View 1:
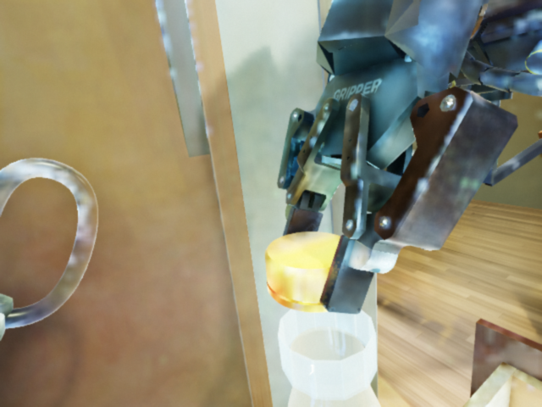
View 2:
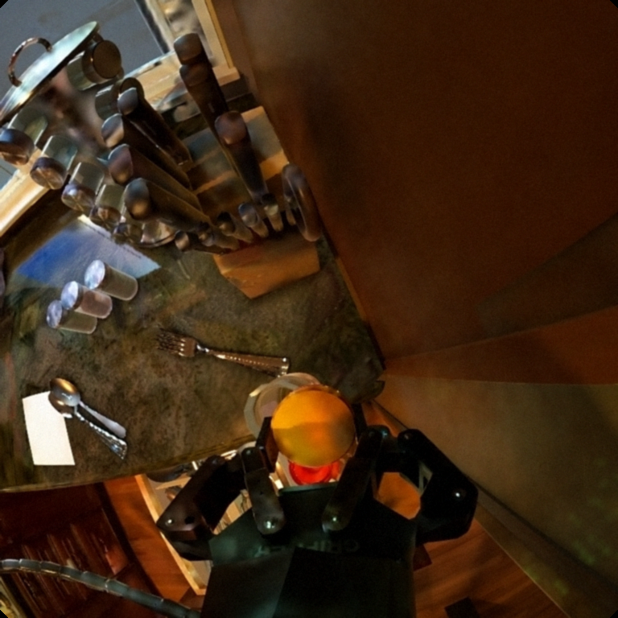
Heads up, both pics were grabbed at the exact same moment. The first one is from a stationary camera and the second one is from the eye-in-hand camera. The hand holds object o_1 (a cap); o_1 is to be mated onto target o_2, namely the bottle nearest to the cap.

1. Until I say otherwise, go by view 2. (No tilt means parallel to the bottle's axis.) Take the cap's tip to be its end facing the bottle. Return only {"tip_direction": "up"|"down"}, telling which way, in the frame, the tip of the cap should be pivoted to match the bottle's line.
{"tip_direction": "down"}
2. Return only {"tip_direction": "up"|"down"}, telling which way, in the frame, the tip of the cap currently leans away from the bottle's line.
{"tip_direction": "up"}
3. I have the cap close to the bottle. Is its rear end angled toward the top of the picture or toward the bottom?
Bottom
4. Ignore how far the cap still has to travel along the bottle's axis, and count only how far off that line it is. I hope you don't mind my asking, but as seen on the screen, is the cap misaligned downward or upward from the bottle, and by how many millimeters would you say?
Downward, 3.3 mm
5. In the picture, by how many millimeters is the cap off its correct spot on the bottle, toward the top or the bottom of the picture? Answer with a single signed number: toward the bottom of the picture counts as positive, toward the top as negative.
+3.3 mm
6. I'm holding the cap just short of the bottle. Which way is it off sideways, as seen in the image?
Right.
